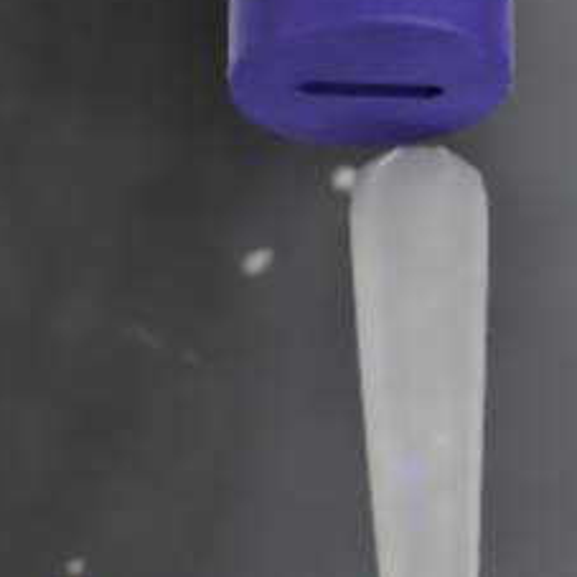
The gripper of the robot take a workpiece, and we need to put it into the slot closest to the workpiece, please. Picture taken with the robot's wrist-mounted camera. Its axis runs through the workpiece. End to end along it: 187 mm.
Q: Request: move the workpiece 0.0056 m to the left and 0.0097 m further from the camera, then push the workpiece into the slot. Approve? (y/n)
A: No. That move goes the wrong way. Shift the workpiece 0.0056 m to the left and 0.0097 m nearer to the camera. Then slide it straight in.

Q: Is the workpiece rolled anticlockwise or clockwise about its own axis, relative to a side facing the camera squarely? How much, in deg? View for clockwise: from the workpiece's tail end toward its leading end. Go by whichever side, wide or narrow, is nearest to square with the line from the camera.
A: clockwise, 11°
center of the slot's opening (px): (368, 90)
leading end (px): (417, 148)
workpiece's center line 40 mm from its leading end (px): (425, 483)
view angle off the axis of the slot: 65°
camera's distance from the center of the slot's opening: 17.7 cm
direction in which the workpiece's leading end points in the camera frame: [0.01, -0.98, 0.19]
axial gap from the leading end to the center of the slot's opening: 0.0029 m
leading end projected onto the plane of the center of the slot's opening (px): (417, 125)
